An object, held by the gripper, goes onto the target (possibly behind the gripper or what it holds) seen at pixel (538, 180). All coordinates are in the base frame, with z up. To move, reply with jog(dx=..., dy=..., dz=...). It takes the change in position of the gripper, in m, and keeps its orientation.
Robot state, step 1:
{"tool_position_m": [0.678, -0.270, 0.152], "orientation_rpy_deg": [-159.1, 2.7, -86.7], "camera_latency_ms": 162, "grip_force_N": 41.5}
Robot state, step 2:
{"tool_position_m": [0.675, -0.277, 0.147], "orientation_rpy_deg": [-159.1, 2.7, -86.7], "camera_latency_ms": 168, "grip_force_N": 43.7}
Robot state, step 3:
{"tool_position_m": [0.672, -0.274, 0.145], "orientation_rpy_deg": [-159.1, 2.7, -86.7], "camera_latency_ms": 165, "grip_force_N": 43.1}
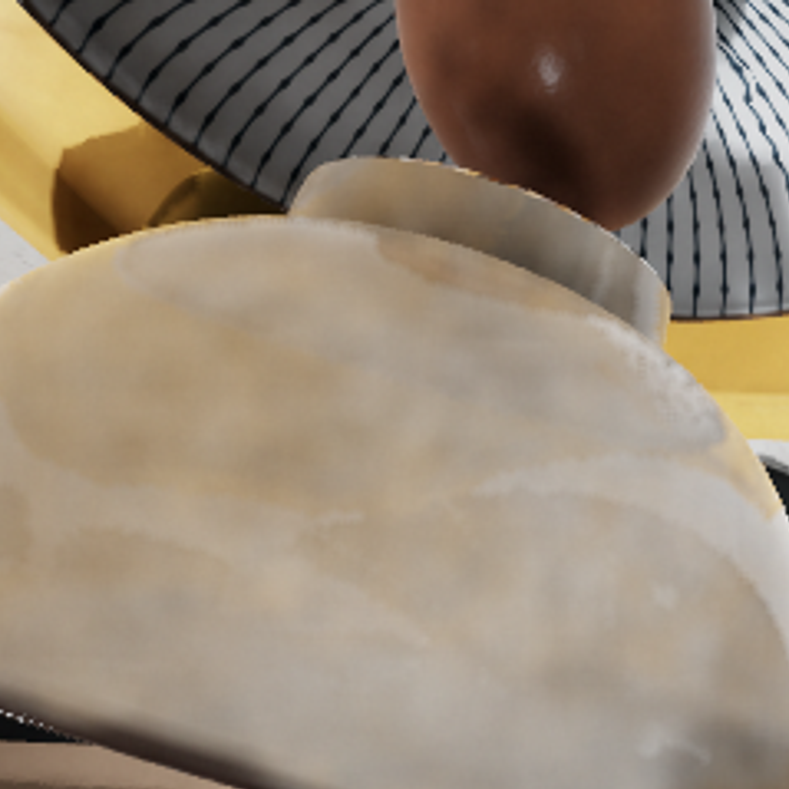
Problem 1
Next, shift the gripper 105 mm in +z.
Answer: jog(dx=0.000, dy=0.000, dz=0.105)
